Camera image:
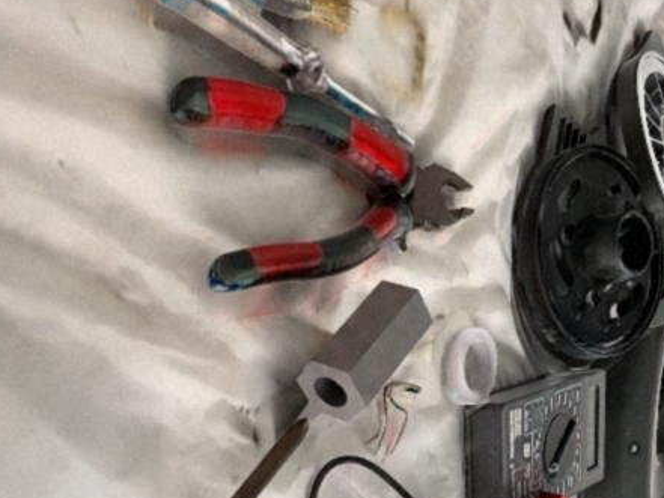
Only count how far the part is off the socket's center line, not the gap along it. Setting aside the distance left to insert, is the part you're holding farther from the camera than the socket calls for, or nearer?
Nearer
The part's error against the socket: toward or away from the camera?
Toward
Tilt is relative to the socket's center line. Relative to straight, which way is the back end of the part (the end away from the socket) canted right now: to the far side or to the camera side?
Far side
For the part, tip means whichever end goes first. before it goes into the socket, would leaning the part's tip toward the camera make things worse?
yes
